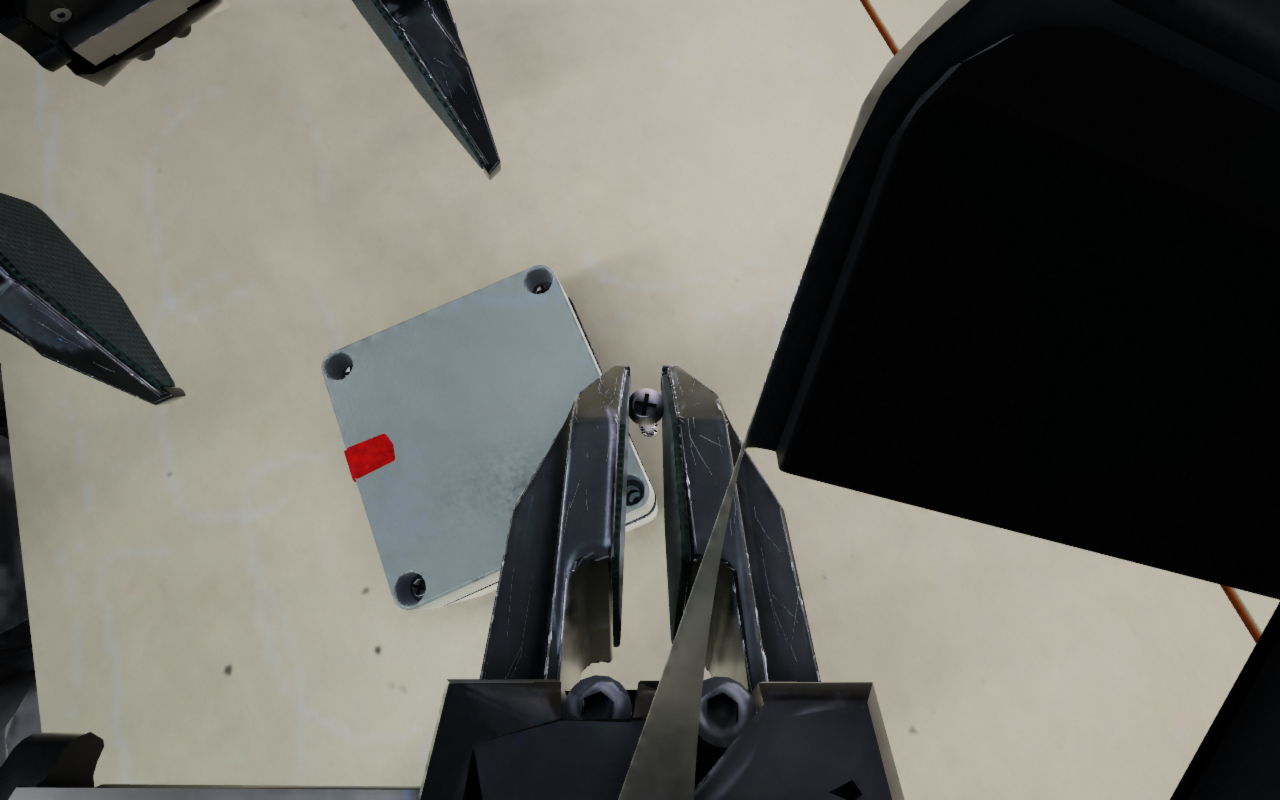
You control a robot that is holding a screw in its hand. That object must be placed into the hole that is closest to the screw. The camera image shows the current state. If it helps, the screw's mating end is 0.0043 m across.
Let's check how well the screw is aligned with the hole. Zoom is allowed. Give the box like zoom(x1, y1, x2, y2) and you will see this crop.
zoom(570, 360, 740, 530)
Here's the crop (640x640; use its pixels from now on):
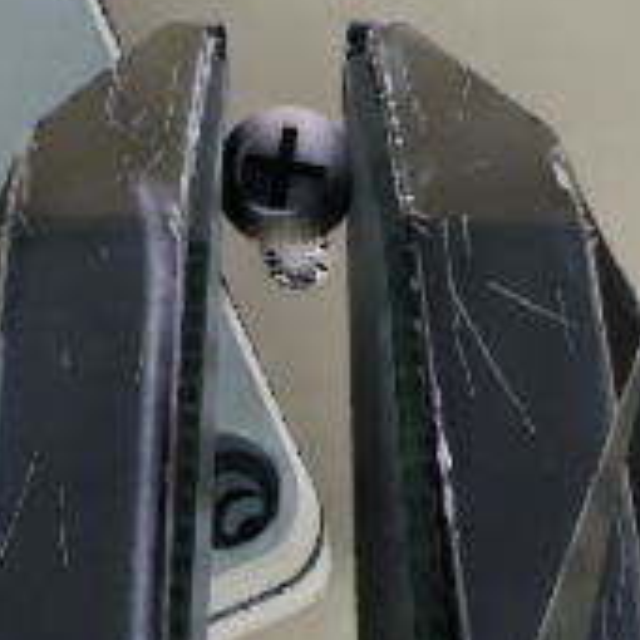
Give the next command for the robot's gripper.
Shift the screw 7 mm left and 11 mm down in the image. Then push it straight in.
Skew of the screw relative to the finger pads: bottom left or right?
right
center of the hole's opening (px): (222, 490)
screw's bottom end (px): (299, 258)
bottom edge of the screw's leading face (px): (299, 294)
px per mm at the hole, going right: 14.0
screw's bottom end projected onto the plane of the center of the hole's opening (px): (316, 340)
